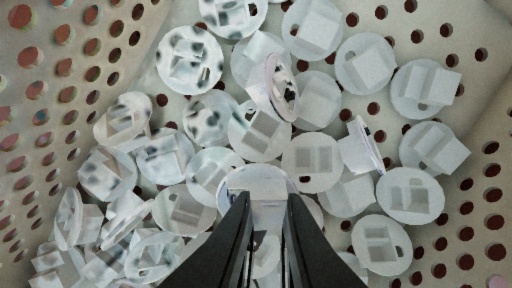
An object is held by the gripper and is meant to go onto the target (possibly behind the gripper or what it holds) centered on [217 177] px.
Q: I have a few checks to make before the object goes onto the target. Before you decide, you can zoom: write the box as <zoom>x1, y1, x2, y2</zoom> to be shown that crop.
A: <zoom>130, 38, 380, 288</zoom>
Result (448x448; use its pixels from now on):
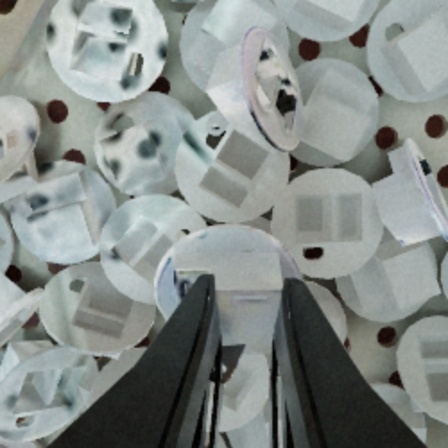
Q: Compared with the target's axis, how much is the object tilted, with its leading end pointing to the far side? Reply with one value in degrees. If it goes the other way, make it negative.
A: -16
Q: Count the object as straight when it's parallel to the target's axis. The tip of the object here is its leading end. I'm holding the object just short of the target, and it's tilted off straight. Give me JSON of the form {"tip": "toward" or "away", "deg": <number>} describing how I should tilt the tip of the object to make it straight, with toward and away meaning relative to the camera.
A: {"tip": "away", "deg": 16}
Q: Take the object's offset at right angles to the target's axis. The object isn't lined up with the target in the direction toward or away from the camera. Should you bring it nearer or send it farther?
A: Farther
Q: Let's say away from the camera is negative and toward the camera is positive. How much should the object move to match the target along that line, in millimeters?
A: -4 mm
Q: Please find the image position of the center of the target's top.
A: (155, 250)
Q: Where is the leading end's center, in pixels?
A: (227, 284)
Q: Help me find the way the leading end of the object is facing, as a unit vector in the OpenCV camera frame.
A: [-0.01, -0.42, 0.91]
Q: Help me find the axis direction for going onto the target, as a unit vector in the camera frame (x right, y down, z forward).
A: [-0.02, -0.14, 0.99]
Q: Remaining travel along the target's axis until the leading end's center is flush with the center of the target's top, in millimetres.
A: 31 mm
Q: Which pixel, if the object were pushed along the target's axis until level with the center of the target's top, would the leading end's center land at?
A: (224, 248)
